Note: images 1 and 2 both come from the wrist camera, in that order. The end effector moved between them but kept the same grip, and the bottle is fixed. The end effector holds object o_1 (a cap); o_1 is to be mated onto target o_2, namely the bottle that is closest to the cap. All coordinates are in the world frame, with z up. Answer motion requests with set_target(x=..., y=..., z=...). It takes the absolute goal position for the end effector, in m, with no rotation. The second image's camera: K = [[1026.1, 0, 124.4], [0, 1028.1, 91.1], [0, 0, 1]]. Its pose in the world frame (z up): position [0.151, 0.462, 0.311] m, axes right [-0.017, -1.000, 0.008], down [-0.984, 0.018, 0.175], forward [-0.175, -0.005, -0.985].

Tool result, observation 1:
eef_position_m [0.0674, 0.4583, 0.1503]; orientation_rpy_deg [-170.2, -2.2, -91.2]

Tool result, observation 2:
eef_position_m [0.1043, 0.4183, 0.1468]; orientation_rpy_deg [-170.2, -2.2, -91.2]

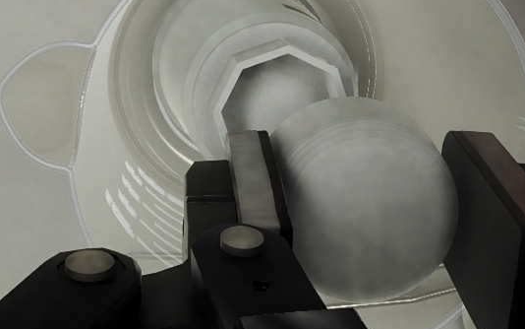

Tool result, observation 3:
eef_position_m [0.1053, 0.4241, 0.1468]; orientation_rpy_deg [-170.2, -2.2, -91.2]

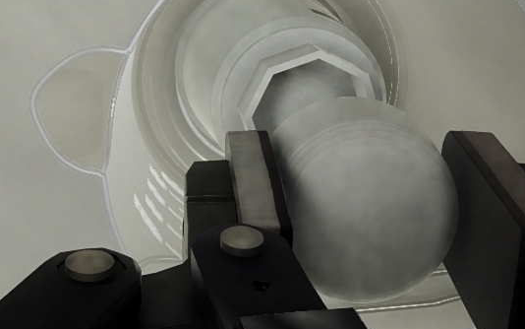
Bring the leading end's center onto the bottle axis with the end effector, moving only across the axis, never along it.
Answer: set_target(x=0.1123, y=0.4251, z=0.1468)
